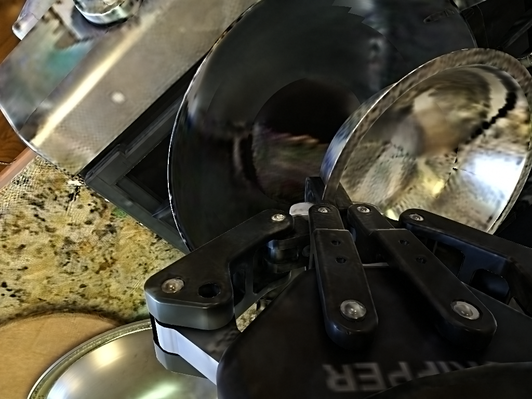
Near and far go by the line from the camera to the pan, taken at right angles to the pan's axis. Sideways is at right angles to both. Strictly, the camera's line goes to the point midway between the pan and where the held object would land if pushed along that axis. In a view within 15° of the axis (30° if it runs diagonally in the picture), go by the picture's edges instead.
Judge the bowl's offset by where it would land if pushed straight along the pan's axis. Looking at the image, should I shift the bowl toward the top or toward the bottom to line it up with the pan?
Shift it toward the bottom of the image.
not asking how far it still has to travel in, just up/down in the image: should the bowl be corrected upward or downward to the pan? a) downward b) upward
a
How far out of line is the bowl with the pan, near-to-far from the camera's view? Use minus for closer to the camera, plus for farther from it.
-15 mm
